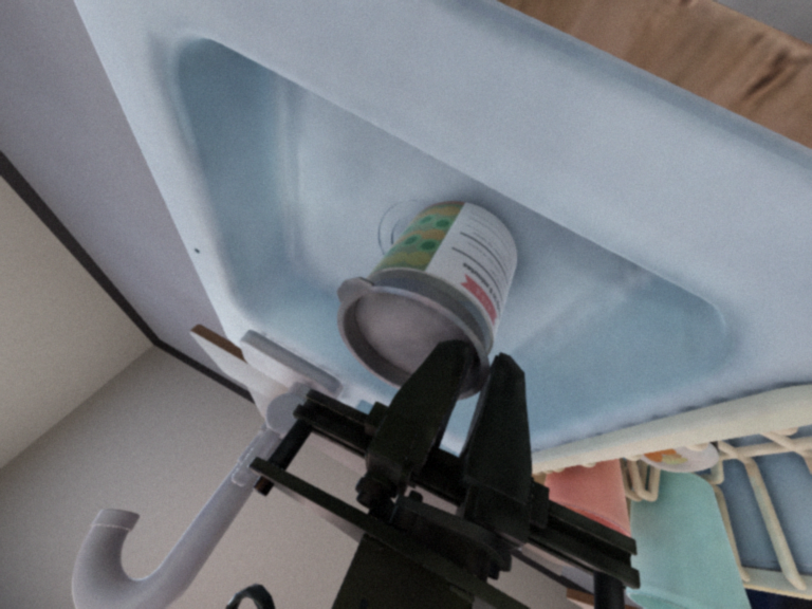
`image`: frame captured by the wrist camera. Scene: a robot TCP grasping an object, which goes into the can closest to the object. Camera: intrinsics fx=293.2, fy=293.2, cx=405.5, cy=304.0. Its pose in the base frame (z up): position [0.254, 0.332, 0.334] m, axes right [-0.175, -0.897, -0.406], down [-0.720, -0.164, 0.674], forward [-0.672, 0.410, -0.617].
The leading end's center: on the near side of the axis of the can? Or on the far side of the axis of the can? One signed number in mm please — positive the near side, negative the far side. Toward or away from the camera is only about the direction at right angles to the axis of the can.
-1
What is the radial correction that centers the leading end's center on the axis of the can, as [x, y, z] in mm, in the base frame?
[0.8, -0.2, 0.0]
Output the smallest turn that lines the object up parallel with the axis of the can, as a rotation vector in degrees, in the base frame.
[-2, -3, 0]
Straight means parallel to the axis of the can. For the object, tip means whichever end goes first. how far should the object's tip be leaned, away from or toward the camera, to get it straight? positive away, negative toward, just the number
-4°
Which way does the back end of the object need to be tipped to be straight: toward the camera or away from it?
The back end needs to be tipped away from the camera.
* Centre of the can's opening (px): (421, 324)
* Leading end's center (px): (416, 333)
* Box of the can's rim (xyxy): [360, 269, 489, 367]
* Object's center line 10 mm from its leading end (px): (407, 351)
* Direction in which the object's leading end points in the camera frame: [0.39, -0.63, 0.67]
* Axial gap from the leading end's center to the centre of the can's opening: 5 mm
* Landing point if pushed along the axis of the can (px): (420, 326)
